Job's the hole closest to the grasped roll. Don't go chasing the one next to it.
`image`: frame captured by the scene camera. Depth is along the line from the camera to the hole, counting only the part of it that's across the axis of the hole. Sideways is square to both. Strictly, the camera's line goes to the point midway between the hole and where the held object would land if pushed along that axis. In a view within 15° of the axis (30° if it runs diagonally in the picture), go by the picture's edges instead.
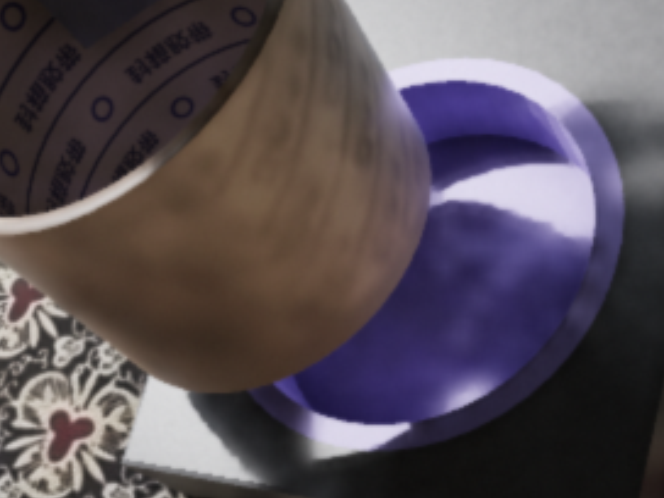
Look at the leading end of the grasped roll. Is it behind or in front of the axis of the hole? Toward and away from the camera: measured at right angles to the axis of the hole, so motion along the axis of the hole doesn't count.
Behind
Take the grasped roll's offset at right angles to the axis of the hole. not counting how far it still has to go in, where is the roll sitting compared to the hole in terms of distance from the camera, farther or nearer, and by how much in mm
farther, 19.6 mm
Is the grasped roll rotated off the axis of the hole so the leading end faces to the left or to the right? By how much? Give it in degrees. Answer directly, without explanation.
3° left
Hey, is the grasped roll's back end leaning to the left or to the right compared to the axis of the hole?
Right
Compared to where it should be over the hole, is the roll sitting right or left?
left
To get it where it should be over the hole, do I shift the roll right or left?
right
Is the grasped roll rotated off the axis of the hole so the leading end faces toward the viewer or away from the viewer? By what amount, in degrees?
4° toward
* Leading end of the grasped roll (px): [257, 227]
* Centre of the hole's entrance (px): [402, 247]
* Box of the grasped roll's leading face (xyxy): [105, 73, 431, 393]
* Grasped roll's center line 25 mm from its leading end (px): [197, 159]
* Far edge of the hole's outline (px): [300, 149]
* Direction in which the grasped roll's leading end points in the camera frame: [0.50, 0.39, 0.77]
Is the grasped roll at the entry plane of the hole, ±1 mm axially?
No
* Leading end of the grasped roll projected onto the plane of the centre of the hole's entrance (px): [290, 257]
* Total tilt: 5°
